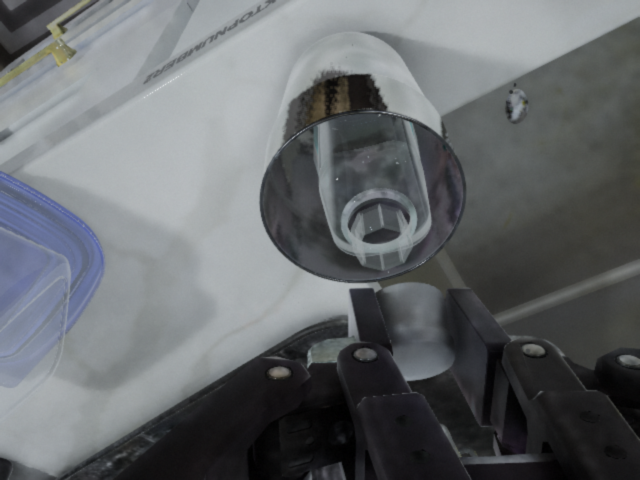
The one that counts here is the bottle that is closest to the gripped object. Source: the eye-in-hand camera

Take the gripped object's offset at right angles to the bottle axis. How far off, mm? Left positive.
-3.5 mm

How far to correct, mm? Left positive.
3.5 mm

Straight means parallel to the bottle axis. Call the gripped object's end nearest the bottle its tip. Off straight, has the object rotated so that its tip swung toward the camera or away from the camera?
Toward the camera

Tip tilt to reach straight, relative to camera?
14° away from the camera.

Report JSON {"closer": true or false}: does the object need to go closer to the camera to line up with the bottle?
{"closer": true}

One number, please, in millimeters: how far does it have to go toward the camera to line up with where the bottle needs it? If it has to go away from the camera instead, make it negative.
+10.1 mm

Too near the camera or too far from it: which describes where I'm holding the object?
Too far from it.
